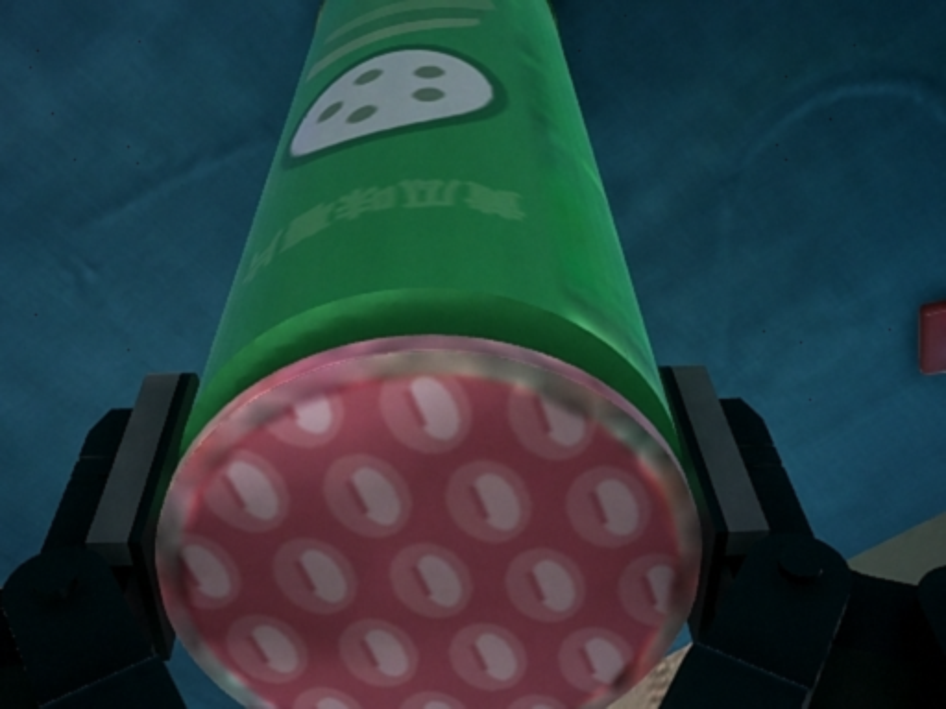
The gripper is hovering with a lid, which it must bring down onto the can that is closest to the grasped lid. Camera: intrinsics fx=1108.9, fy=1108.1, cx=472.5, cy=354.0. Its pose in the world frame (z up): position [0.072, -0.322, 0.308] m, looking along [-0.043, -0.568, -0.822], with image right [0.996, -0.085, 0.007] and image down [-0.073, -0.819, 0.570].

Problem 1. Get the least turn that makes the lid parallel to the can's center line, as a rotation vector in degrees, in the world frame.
[3, -2, 0]
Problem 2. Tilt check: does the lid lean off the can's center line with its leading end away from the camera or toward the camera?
away
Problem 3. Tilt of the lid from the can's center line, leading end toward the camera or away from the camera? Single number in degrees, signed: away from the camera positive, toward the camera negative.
2.8
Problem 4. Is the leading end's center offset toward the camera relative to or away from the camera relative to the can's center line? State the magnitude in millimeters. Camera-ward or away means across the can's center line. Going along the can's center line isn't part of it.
2.9 mm away
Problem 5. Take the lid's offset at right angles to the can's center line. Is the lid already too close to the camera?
No
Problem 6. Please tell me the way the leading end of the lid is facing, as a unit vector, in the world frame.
[-0.03, -0.05, -1.00]
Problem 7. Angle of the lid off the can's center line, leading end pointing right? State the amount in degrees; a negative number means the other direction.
-1.3
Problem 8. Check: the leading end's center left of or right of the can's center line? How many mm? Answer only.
0.2 mm right
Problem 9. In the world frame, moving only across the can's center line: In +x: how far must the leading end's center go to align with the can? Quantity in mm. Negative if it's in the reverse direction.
0.2
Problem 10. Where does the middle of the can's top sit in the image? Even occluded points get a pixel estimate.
(431, 503)
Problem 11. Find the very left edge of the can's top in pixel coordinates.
(176, 495)
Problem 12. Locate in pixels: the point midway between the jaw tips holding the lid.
(429, 413)
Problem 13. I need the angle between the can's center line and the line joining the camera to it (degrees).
42.4
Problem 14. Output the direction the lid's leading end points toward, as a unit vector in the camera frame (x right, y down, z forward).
[-0.03, -0.53, 0.85]
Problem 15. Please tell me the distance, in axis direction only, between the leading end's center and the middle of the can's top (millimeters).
8.0
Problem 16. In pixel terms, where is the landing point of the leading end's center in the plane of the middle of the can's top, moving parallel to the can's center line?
(432, 519)
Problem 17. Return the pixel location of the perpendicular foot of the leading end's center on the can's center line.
(430, 544)
